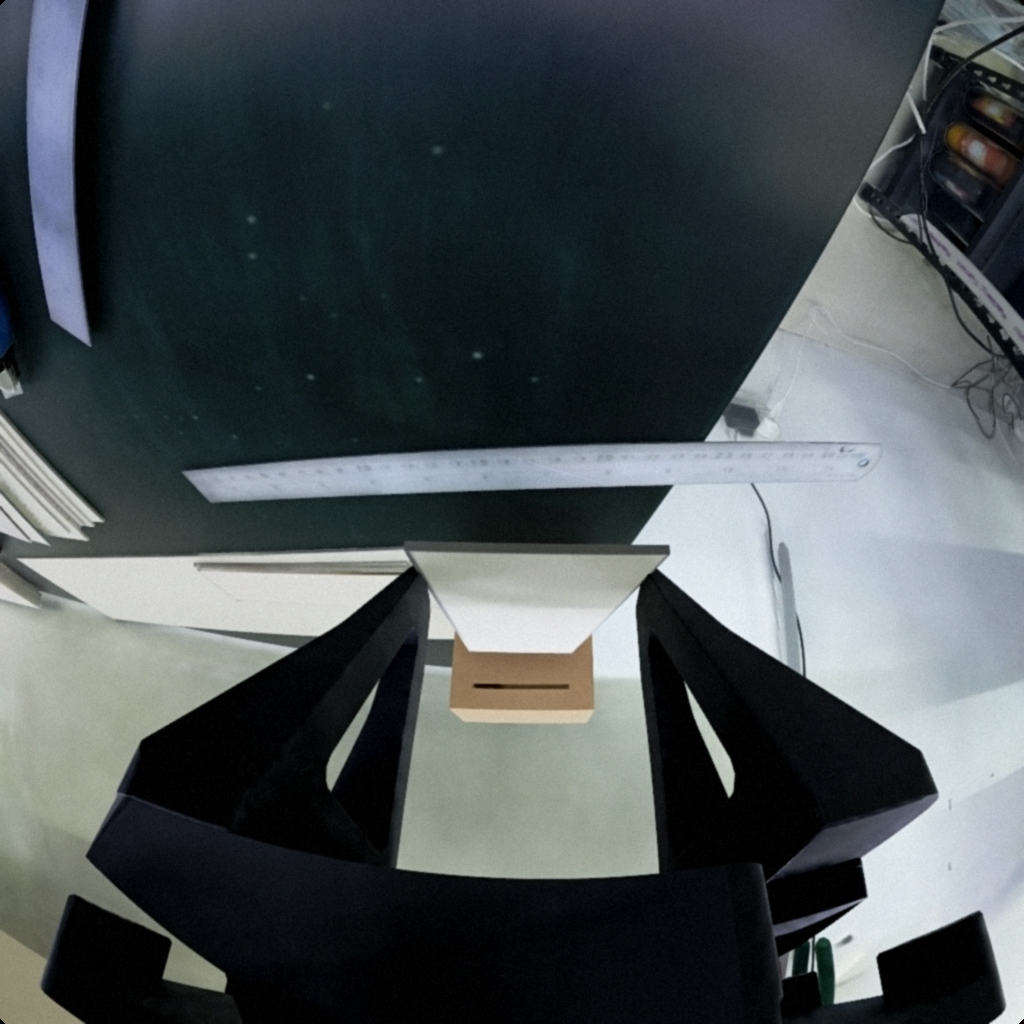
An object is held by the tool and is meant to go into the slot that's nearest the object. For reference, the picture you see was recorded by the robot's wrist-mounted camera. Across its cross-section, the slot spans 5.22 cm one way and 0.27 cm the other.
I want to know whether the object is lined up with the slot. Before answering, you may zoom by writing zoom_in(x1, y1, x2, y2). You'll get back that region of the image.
zoom_in(230, 310, 690, 770)
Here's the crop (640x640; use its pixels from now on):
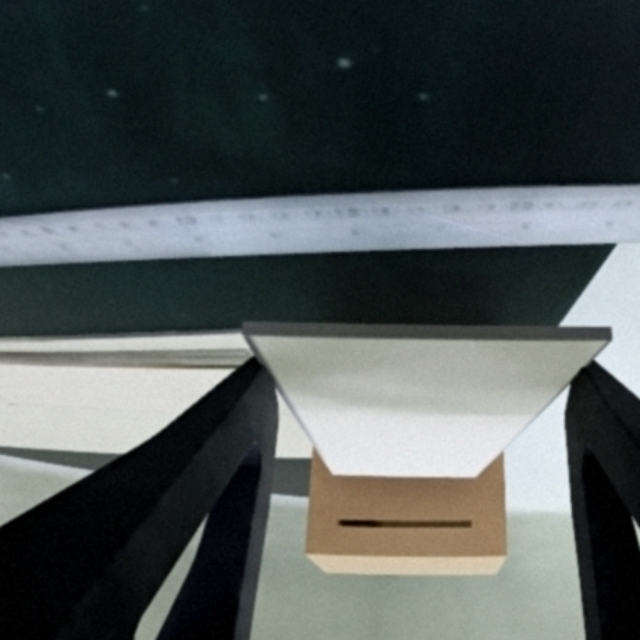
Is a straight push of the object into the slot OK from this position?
Not yet. Tilt the object's tail end 4° left and 9° up in the image, pivoting on its leading end. Move the object 1 mm left and 13 mm down in the image. Then slide it straight in.
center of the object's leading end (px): (404, 474)
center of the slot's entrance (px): (404, 524)
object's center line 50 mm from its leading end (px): (407, 454)
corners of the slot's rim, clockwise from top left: (337, 519), (471, 520), (471, 527), (337, 526)
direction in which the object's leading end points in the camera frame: [0.00, 0.39, 0.92]
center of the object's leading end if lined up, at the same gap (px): (400, 510)
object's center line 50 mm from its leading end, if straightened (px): (396, 427)
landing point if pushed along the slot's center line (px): (407, 491)
